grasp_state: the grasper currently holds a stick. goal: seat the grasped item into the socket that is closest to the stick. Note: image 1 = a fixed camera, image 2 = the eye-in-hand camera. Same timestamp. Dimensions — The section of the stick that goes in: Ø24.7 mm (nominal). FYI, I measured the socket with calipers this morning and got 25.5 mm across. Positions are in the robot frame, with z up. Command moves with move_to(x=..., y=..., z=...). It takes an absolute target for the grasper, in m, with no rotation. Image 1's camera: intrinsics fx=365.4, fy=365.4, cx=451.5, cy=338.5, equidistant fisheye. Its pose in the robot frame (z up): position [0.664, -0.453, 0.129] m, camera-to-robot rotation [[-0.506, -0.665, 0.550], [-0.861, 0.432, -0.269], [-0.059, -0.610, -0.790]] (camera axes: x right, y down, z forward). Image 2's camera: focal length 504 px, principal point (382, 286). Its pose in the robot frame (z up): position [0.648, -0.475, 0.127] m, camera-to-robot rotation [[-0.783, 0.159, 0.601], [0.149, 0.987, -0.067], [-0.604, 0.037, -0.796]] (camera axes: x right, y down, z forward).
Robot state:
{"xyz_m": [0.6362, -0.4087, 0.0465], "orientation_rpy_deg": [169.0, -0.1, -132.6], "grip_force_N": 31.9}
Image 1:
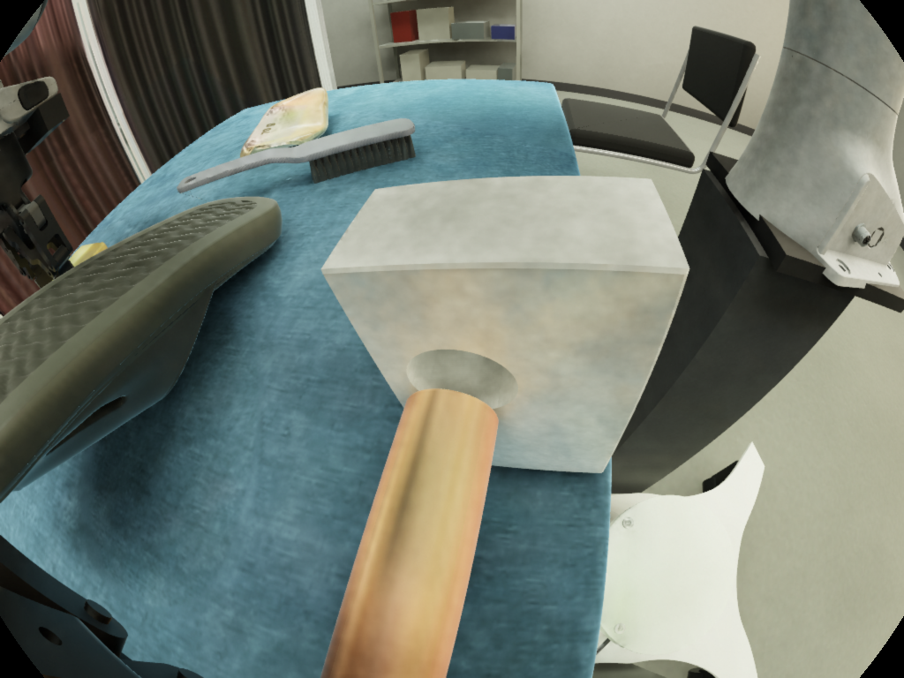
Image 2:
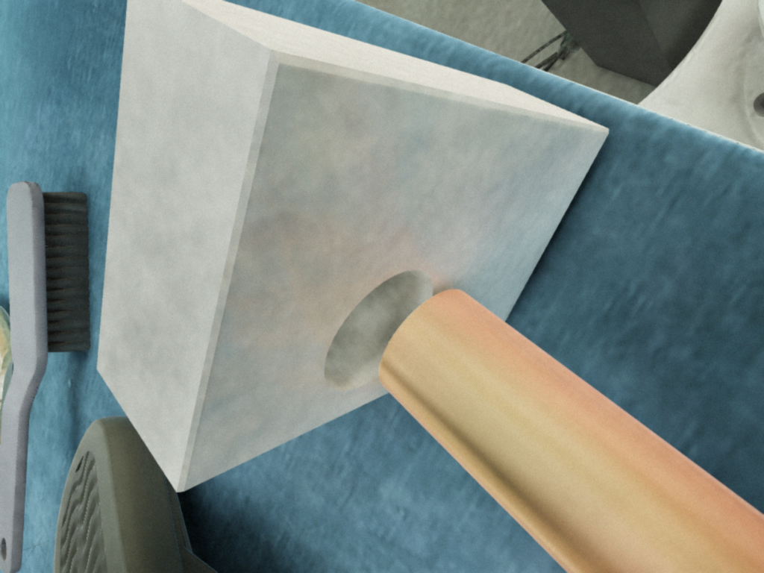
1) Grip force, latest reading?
31.9 N
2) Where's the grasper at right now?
[0.6362, -0.4087, 0.0465]
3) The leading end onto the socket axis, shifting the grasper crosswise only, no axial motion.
move_to(x=0.6343, y=-0.4108, z=0.0610)
